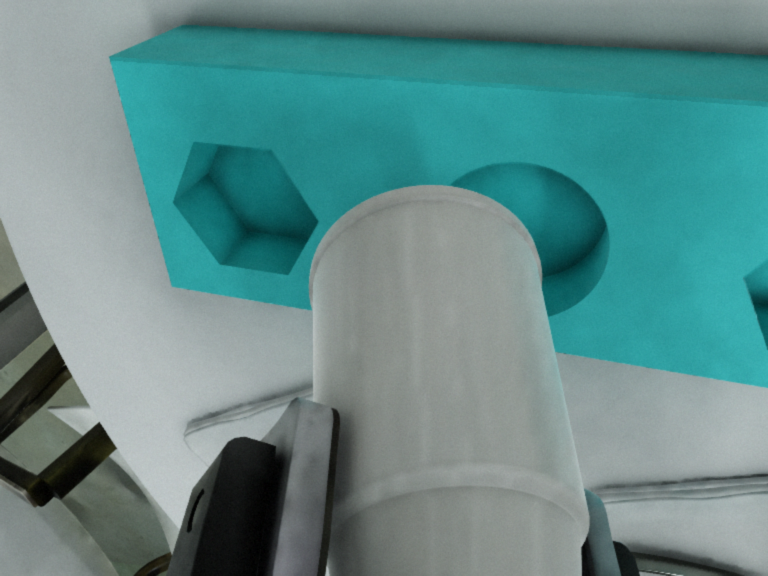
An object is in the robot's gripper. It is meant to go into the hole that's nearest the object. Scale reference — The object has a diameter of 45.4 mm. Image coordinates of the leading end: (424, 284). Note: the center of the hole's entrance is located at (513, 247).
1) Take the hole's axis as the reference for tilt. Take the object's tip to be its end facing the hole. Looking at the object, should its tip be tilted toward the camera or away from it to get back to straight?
away

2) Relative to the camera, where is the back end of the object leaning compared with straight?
Away from the camera

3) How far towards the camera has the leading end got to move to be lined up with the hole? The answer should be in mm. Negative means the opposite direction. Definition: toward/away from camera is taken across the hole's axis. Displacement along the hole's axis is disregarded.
-10.8

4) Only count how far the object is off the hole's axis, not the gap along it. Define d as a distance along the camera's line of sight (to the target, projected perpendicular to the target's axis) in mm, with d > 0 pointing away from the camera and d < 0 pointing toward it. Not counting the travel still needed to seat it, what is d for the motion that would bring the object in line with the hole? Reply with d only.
10.8

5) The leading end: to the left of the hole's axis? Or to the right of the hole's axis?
left

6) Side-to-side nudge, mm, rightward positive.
16.4 mm

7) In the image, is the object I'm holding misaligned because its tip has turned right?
No

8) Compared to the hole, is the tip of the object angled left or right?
Left.

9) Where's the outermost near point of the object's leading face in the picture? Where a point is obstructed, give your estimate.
(450, 185)

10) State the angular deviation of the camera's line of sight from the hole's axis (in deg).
32

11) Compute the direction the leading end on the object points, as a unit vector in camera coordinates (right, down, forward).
[-0.02, -0.65, 0.76]

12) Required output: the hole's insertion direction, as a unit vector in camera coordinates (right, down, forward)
[0.28, -0.56, 0.78]

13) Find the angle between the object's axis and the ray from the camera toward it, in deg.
40

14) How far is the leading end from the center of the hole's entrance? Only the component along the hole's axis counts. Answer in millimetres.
40.4 mm

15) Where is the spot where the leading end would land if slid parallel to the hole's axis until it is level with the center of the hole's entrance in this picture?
(461, 193)

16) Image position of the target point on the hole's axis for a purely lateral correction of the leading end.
(490, 348)

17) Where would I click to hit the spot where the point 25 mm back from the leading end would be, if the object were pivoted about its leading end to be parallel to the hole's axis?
(389, 368)
